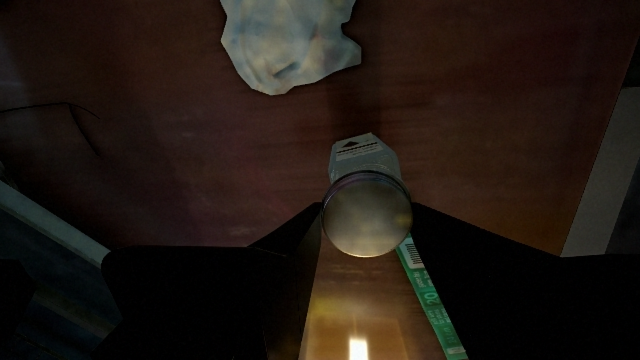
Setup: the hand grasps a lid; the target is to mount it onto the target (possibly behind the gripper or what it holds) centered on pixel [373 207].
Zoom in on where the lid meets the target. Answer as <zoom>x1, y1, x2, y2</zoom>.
<zoom>260, 90, 440, 270</zoom>
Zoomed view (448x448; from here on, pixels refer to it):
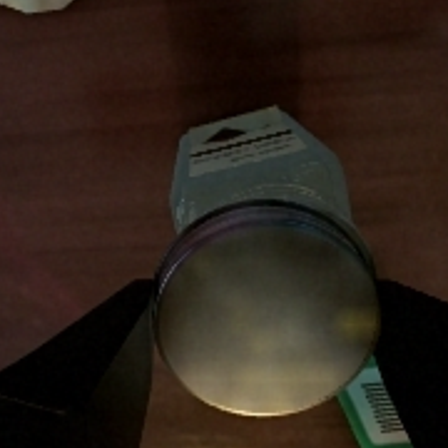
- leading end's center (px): x=258, y=300
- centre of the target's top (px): x=282, y=292
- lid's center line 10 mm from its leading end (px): x=264, y=326
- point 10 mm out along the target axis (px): x=290, y=317
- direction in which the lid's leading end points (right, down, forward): [0.08, -0.35, 0.93]
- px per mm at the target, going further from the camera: 4.3
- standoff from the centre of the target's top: 1 mm
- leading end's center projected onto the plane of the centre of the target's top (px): x=257, y=296

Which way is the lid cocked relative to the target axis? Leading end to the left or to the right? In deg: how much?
0°
